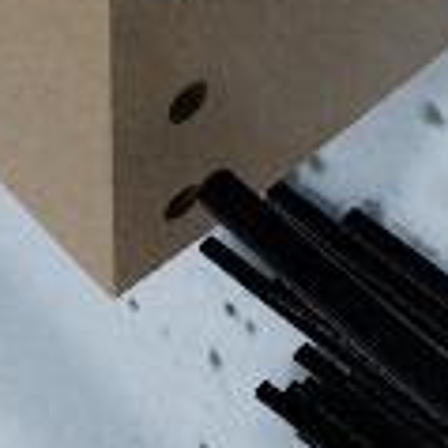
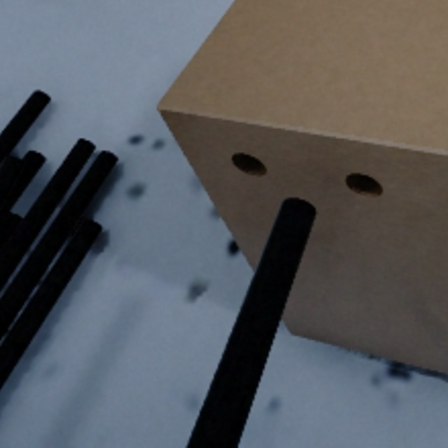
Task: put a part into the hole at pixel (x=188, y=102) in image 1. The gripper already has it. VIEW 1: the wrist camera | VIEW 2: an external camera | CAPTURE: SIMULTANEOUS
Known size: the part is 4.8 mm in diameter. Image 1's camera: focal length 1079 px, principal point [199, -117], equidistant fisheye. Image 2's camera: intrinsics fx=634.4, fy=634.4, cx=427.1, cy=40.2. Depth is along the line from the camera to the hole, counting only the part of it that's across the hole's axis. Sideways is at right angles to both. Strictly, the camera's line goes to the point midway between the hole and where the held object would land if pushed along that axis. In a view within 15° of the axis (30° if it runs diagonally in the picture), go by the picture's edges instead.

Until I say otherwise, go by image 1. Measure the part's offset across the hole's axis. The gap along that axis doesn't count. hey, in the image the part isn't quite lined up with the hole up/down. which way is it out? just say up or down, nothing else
down

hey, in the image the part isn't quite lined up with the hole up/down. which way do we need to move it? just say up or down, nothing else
up

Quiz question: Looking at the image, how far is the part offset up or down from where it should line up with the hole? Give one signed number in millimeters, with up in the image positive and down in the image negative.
-5 mm

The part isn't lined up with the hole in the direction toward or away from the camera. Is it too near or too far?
Too far

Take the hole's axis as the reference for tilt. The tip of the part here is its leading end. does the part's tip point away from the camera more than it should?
yes

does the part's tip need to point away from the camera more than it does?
no
